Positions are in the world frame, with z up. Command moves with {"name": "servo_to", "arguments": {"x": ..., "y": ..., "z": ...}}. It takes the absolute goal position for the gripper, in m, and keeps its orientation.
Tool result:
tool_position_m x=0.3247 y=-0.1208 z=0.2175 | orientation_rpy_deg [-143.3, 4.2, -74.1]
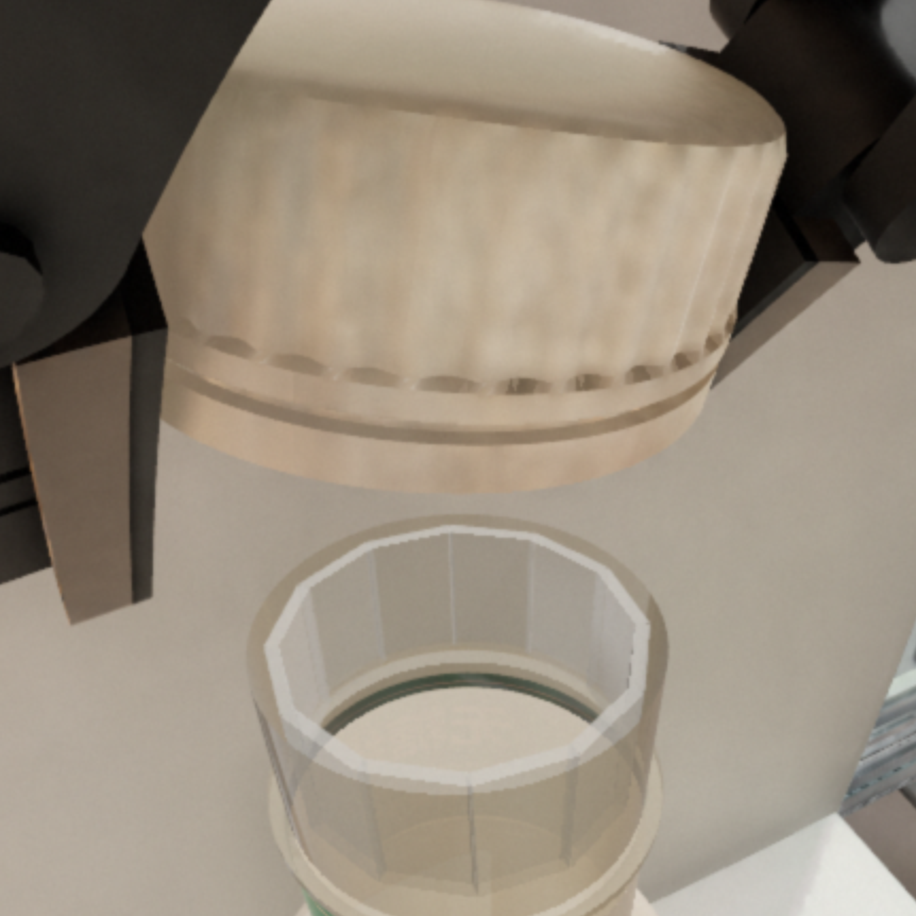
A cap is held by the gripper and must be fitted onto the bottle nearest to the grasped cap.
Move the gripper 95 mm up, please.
{"name": "servo_to", "arguments": {"x": 0.3247, "y": -0.1208, "z": 0.3125}}
